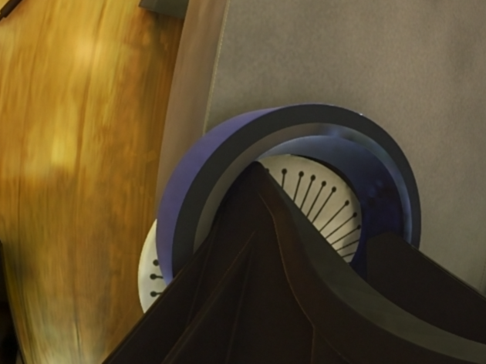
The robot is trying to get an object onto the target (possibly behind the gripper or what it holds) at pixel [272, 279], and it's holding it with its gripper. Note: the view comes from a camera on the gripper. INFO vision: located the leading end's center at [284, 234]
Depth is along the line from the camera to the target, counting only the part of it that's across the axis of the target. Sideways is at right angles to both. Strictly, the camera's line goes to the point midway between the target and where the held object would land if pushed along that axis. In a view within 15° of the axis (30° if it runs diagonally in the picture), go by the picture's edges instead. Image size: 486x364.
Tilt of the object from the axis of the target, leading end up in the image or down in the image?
Down

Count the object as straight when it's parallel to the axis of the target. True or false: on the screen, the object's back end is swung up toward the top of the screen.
True

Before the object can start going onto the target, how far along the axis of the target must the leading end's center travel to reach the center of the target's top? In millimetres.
7 mm

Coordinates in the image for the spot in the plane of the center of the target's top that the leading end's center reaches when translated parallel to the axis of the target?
[275, 229]

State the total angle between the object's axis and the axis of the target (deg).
5°
